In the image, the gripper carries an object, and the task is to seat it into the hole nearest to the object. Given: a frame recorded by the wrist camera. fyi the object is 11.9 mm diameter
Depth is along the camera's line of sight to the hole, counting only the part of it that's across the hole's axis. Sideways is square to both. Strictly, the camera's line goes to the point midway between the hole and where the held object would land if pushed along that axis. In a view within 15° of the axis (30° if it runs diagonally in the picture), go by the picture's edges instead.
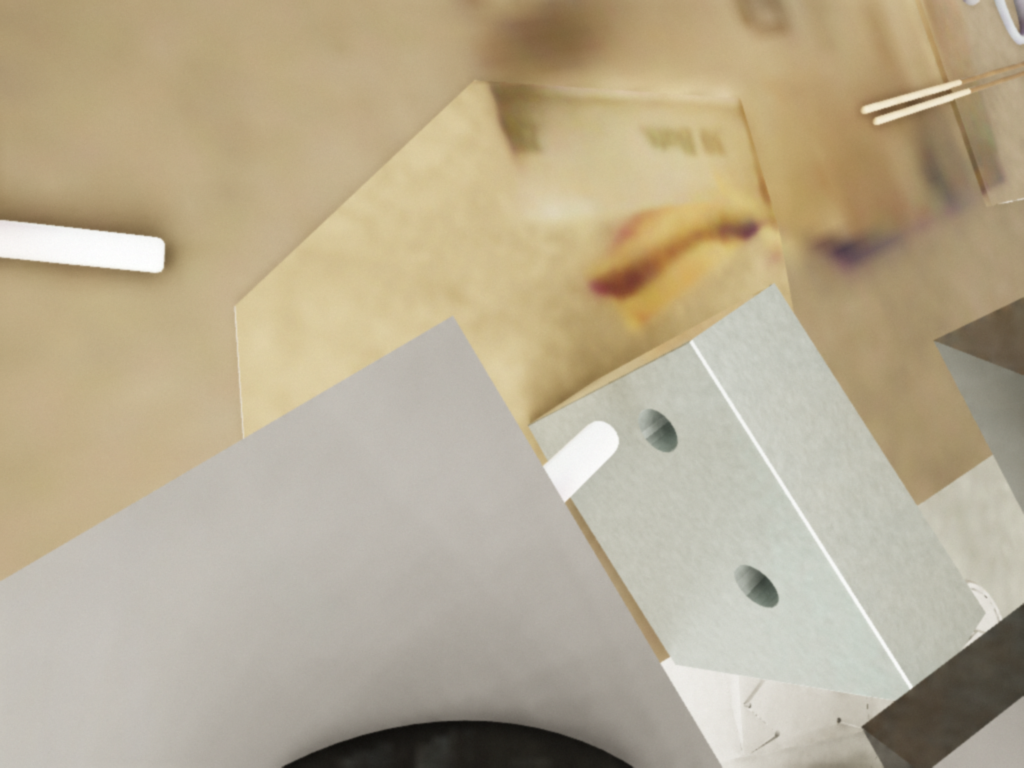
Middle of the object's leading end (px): [604, 435]
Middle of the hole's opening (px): [657, 430]
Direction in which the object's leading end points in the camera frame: [0.59, -0.42, 0.69]
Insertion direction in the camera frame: [0.75, -0.46, 0.48]
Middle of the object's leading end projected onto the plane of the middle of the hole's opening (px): [639, 410]
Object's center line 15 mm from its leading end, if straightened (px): [571, 459]
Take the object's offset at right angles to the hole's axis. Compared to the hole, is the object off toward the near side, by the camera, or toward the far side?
Toward the far side, 1 mm.
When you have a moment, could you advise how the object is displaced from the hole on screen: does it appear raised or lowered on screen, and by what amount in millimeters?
Raised, 9 mm
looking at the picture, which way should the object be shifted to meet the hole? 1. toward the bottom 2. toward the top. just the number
1
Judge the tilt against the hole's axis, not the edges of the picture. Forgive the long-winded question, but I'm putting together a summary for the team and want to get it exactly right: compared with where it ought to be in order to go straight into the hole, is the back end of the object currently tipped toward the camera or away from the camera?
Toward
